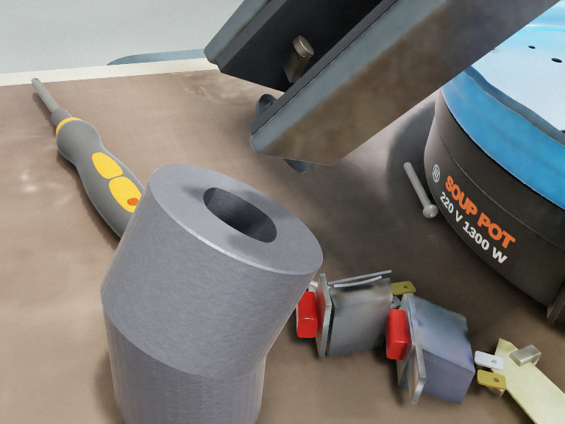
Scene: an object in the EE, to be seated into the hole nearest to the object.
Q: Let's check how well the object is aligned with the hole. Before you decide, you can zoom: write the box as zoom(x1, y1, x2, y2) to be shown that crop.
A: zoom(180, 70, 390, 280)
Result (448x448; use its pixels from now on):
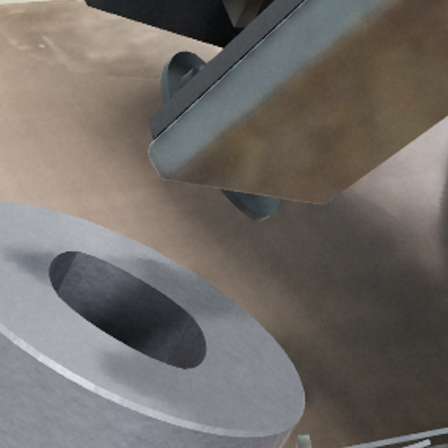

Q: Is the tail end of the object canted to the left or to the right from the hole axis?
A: right

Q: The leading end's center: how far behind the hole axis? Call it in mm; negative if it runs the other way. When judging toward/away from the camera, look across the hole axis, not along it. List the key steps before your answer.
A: Leading end at [219, 136], hole at [128, 307]
Gap along the axis ≈ 24.6 mm
Pushed straight in, it lands at [129, 306]
Its miss has a component of 0.9 px away from the viewer
Scale that way ≈ 2.86 px/mm
Offset = 0.9 / 2.86 = 0.3 mm
Answer: 0.3

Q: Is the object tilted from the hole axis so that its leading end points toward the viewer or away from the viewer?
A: away

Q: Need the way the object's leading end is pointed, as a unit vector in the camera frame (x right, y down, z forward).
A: [-0.75, 0.51, 0.43]
